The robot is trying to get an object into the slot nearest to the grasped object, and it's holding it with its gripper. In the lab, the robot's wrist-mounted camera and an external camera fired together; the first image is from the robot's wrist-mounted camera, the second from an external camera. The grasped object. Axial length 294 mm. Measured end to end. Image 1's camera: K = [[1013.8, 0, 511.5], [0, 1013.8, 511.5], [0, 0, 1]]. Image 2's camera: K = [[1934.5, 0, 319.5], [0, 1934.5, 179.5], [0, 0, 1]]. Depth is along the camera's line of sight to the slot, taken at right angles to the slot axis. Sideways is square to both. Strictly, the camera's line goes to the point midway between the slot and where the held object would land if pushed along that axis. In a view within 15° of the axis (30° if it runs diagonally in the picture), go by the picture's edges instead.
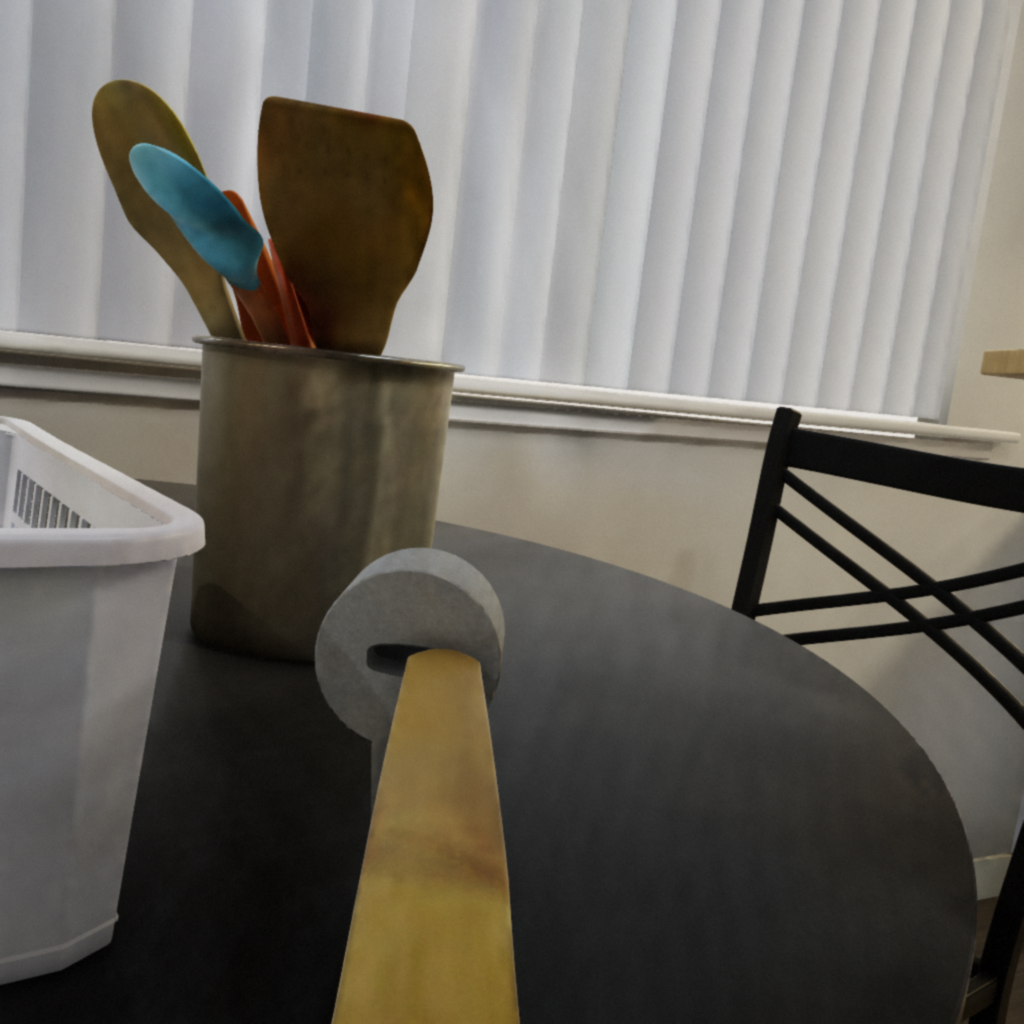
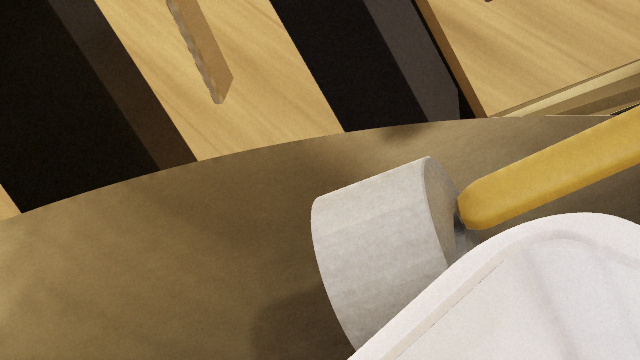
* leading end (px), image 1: (443, 659)
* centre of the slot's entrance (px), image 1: (407, 661)
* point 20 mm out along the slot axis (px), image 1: (397, 683)
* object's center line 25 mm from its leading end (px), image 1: (441, 688)
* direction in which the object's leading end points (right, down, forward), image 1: [-0.05, -0.15, 0.99]
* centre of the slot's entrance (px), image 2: (460, 242)
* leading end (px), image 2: (462, 213)
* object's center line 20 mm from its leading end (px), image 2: (527, 186)
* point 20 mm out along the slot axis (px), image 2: (526, 218)
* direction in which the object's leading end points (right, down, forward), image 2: [-0.90, 0.38, 0.21]
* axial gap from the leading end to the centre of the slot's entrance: 1.9 mm
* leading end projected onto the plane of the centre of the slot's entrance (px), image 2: (456, 215)
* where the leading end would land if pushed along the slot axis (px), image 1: (444, 657)
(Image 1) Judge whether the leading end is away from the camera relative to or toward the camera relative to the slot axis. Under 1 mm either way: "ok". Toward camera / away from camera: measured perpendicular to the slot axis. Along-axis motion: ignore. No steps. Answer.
toward
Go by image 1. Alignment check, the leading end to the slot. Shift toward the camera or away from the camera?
away
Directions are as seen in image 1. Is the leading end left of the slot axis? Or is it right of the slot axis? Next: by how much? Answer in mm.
right, 9.2 mm
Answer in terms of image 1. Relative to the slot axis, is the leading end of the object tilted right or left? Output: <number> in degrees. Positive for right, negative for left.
-4
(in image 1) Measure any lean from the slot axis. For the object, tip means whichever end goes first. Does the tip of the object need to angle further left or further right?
Further right
